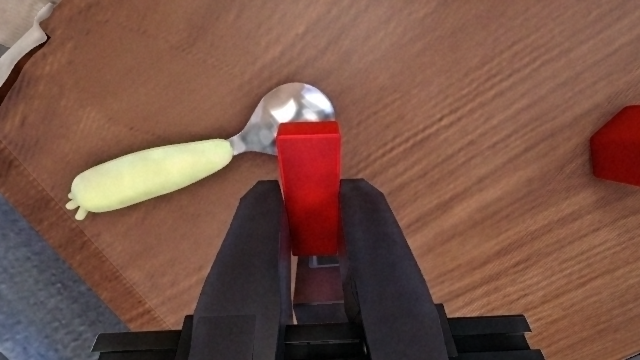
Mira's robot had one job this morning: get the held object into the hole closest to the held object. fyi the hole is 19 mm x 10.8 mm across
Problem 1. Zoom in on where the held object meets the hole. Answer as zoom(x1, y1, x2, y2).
zoom(180, 70, 450, 340)
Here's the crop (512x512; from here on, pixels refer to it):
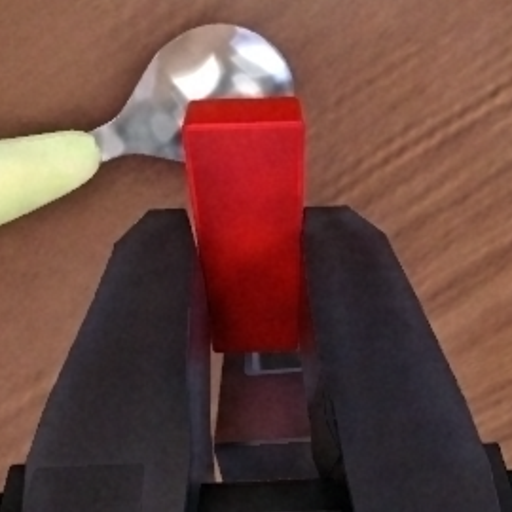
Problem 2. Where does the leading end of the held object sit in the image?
(255, 336)
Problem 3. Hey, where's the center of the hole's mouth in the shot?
(299, 346)
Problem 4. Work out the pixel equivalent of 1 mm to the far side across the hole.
3.8
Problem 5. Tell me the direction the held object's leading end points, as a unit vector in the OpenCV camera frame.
[0.02, 0.80, 0.60]
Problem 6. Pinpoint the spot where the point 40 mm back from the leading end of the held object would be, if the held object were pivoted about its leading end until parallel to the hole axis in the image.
(224, 150)
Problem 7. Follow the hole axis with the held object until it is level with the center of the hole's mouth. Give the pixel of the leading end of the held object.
(257, 349)
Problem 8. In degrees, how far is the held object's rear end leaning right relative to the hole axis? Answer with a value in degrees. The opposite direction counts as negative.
+5
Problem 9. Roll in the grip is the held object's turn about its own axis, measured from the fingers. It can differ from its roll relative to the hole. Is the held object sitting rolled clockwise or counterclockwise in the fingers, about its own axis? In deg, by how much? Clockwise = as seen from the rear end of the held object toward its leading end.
clockwise, 1°
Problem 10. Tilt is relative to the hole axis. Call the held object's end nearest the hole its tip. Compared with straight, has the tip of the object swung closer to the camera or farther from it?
farther
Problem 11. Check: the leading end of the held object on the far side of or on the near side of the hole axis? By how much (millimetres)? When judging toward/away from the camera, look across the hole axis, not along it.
far side, 0.7 mm
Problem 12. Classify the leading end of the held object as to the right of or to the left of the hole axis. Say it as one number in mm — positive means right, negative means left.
-8.5
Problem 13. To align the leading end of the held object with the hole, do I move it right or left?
right
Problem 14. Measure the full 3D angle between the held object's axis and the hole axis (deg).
9°
